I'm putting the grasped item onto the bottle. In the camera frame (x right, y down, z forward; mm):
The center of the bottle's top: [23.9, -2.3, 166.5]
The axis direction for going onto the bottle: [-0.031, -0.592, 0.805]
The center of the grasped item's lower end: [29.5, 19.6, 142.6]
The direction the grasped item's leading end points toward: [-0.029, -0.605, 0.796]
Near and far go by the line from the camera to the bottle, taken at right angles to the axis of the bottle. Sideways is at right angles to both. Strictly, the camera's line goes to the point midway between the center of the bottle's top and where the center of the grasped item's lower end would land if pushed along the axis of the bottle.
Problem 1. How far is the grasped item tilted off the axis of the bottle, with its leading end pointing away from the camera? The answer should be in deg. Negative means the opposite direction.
-1
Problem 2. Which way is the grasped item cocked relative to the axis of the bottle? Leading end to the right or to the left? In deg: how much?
0°
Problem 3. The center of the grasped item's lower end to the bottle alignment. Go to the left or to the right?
Left
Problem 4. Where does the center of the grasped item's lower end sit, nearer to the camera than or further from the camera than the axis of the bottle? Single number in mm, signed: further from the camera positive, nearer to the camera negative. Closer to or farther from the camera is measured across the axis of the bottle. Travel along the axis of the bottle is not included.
+4.7
